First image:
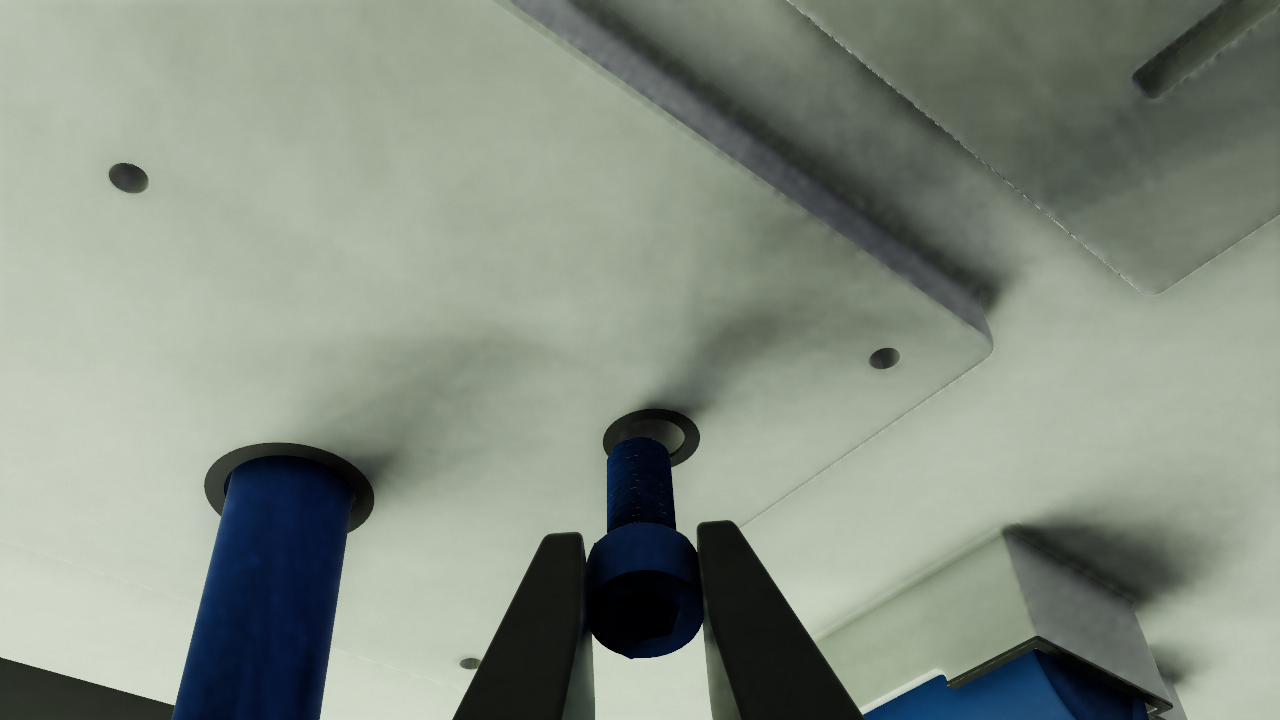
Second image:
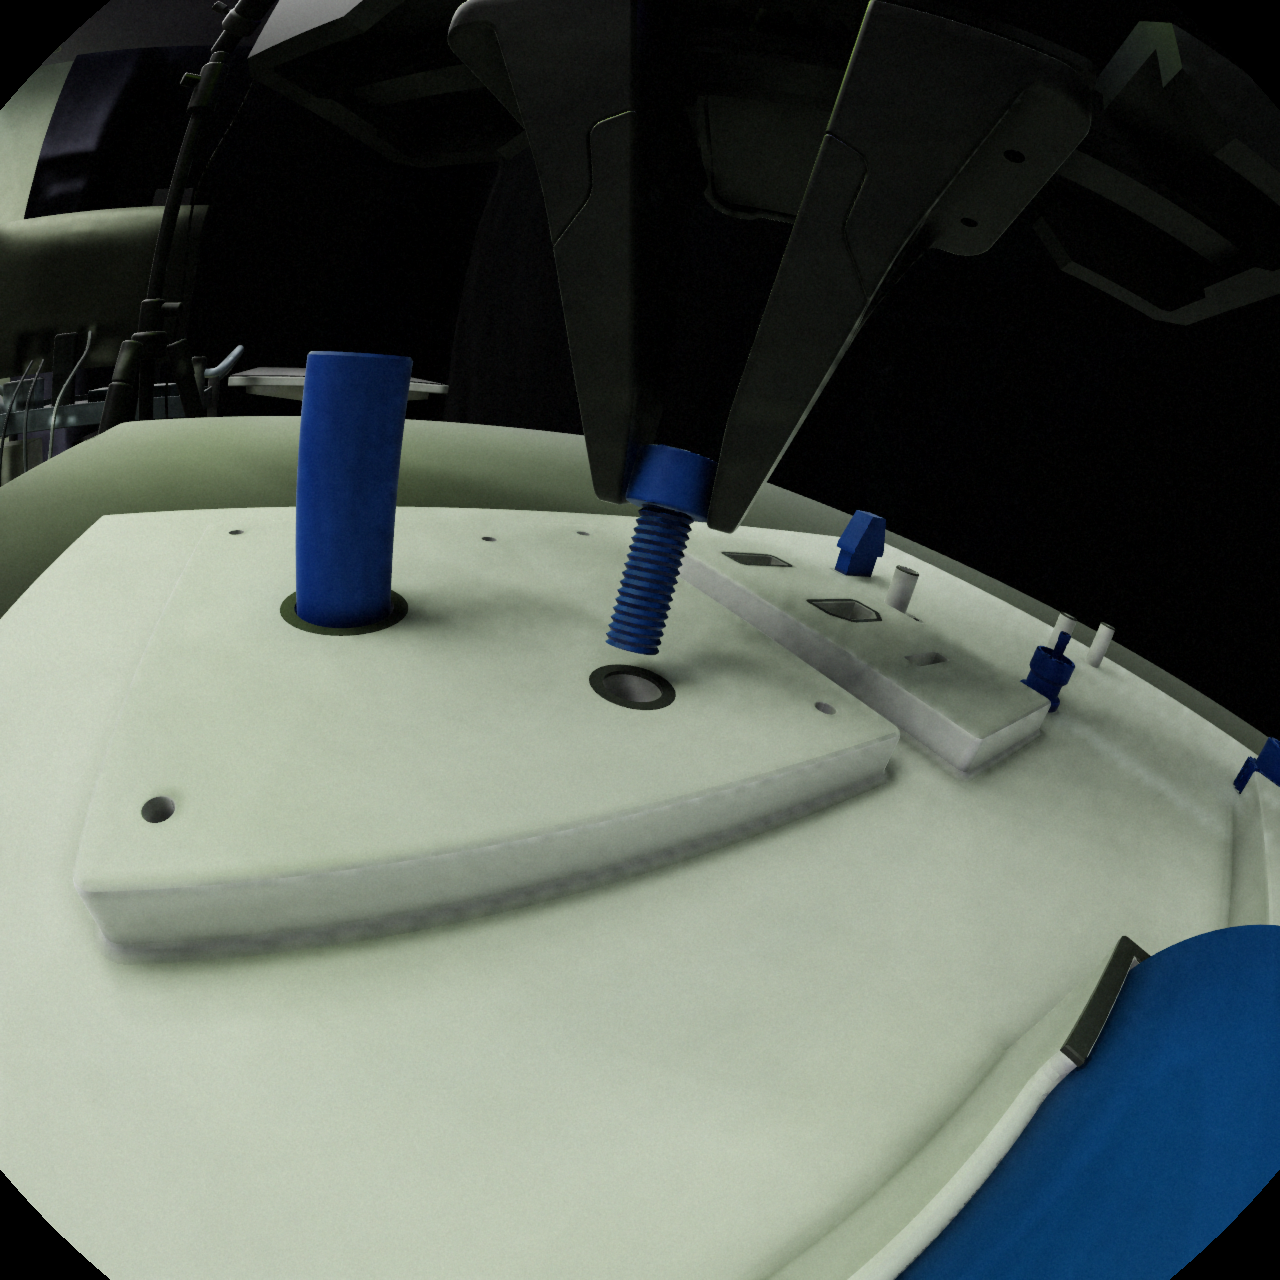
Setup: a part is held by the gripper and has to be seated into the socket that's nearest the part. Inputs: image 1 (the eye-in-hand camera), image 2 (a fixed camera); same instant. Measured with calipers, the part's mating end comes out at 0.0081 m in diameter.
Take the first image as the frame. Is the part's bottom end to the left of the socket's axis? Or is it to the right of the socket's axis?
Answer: left
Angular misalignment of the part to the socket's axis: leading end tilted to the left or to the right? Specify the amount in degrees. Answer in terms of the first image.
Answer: right, 1°
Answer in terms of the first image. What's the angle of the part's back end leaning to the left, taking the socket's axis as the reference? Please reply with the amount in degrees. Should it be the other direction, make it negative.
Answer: 1
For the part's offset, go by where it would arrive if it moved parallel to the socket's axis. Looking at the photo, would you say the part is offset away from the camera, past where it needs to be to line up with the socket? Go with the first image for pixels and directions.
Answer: No
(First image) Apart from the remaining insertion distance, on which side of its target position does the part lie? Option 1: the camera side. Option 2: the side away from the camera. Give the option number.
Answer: 1
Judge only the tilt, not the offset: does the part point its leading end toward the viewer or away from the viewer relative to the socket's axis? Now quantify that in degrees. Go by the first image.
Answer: away, 16°
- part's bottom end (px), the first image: (638, 460)
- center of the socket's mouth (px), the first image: (651, 441)
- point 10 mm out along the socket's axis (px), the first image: (656, 502)
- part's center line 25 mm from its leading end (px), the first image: (644, 594)
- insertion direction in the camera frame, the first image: [-0.06, -0.72, 0.69]
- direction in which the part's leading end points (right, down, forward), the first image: [-0.03, -0.50, 0.87]
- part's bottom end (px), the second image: (631, 647)
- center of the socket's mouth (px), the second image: (632, 685)
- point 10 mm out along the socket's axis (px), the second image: (647, 623)
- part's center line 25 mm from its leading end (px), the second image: (675, 479)
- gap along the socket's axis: 4.8 mm
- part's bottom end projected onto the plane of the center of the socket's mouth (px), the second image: (625, 676)
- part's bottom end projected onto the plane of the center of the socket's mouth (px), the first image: (636, 431)
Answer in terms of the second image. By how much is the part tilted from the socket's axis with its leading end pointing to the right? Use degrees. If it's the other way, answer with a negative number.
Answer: -2
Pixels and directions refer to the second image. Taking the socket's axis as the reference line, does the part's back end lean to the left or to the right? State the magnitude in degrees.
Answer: right, 2°
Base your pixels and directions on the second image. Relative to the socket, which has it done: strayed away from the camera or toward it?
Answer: away
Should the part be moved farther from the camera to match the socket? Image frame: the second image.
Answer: No
